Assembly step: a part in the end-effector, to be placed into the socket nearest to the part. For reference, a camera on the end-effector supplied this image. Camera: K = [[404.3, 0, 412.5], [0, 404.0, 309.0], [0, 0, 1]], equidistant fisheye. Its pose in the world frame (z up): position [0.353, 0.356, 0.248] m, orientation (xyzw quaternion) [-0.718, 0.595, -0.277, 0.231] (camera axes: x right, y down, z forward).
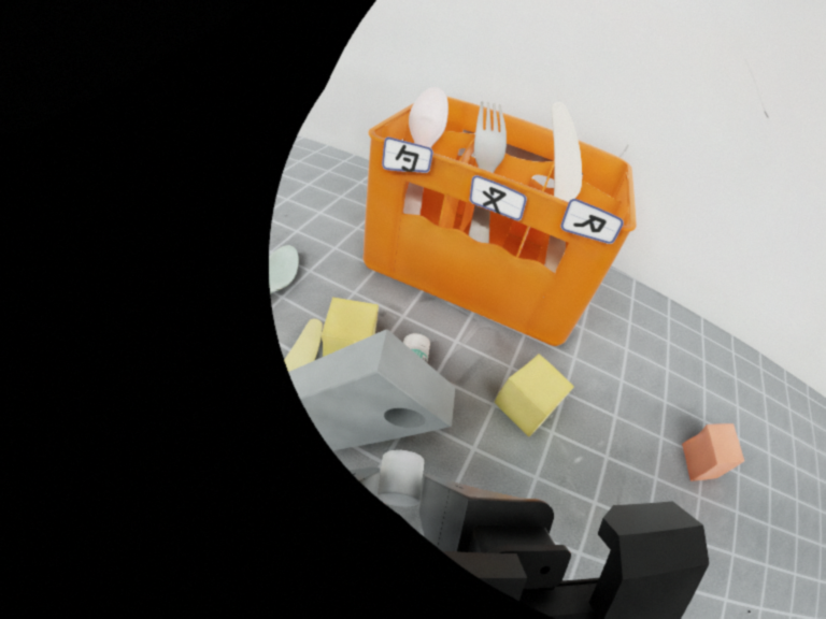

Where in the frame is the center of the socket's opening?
(404, 418)

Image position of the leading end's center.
(403, 458)

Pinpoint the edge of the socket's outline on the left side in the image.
(383, 414)

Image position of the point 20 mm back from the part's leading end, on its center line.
(397, 497)

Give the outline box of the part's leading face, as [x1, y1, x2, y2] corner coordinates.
[383, 449, 424, 467]

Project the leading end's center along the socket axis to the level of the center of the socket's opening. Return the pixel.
(410, 419)

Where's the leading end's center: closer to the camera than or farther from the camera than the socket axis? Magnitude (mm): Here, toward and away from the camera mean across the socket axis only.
0.0 mm

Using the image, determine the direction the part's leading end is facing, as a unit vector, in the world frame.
[1.00, 0.02, -0.06]

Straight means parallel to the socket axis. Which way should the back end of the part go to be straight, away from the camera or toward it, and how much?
Away from the camera, 4 degrees.

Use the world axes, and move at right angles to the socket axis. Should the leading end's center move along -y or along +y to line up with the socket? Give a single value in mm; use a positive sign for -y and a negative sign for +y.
-2.7

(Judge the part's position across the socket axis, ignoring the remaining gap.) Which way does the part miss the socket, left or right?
right

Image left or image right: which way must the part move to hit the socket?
Image left
